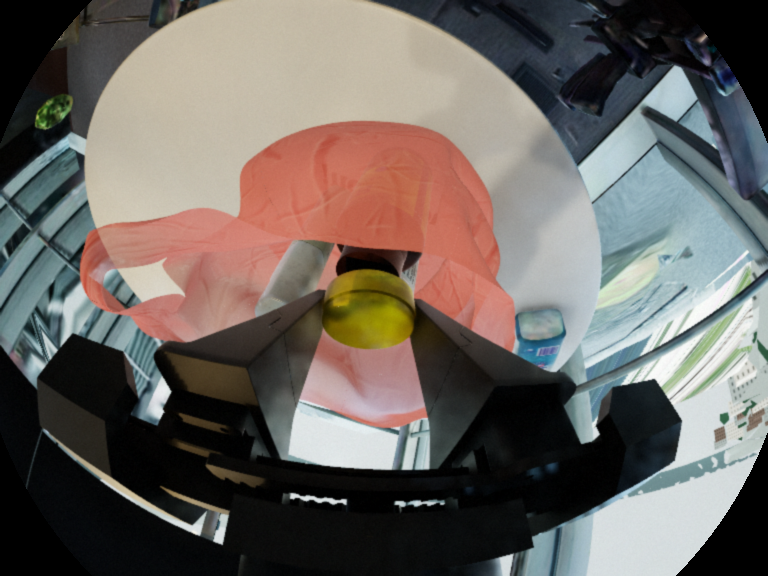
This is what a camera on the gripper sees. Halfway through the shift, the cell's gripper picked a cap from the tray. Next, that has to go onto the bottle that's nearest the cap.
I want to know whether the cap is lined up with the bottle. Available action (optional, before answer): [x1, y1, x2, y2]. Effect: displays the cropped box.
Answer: [300, 190, 470, 360]
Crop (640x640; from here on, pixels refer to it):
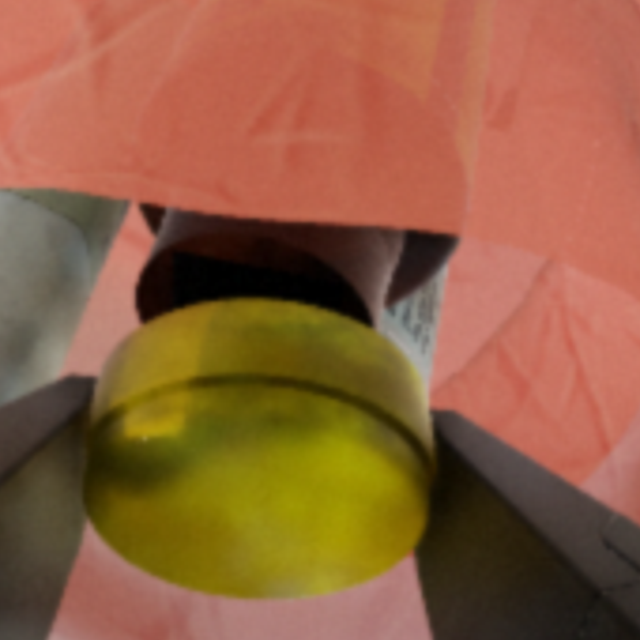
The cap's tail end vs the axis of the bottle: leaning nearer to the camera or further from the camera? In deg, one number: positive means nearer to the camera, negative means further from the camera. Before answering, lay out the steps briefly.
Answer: Leading end at (261, 415)
10 mm back along its center line: (256, 485)
If it were straight, that would be at (242, 484)
The difference has a component of 1.8 px nearer to the camera
At about 4.75 px/mm, that's 1.8 / 4.75 = 0.4 mm
Its tail end leans asin(0.4 / 10) = 2° that way, so its leading end points further from the camera
So: 2
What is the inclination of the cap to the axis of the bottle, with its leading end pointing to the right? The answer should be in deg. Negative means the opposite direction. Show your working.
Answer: Leading end at (261, 415)
10 mm back along its center line: (256, 485)
If it were straight, that would be at (242, 484)
The difference has a component of 14.1 px to the right
At about 8.9 px/mm, that's 14.1 / 8.9 = 1.6 mm
Its tail end leans asin(1.6 / 10) = 9° that way, so its leading end points to the left
So: -9
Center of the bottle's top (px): (253, 325)
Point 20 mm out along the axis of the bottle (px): (214, 452)
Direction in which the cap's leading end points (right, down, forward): [0.02, -0.76, 0.65]
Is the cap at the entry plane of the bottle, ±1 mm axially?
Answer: No
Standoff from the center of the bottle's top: 13.3 mm
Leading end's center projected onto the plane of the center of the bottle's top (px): (284, 333)
